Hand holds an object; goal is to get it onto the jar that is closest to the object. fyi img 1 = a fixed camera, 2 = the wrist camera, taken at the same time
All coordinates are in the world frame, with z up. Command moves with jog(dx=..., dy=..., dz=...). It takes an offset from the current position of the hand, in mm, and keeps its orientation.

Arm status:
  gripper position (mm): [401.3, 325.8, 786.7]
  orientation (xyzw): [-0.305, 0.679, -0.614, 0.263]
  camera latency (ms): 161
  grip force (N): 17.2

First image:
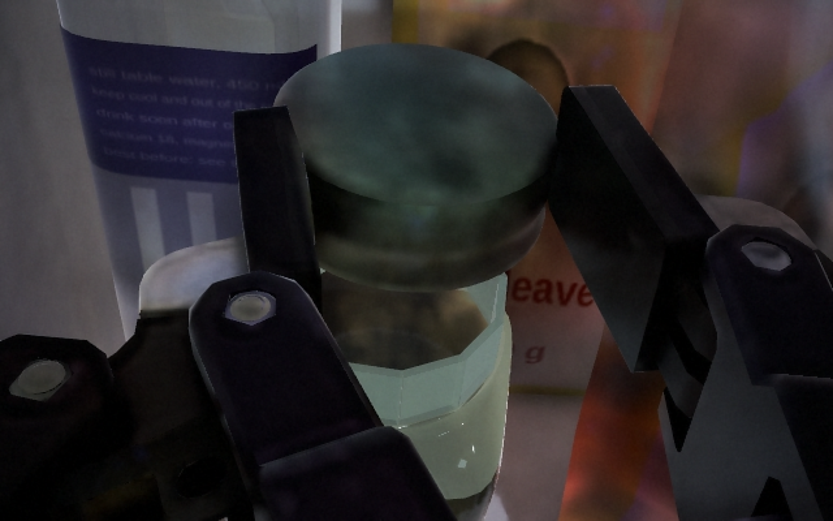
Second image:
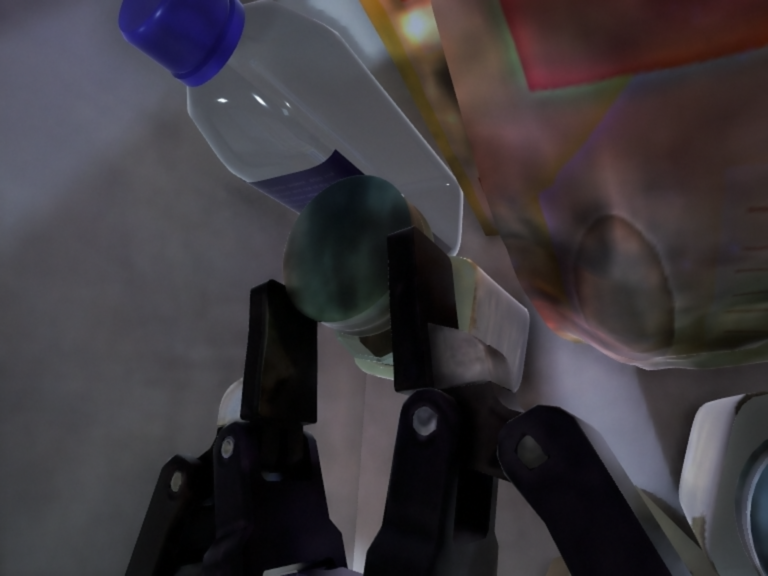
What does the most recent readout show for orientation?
[-0.305, 0.679, -0.614, 0.263]
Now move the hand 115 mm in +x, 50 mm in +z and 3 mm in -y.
jog(dx=115.0, dy=-3.0, dz=50.0)
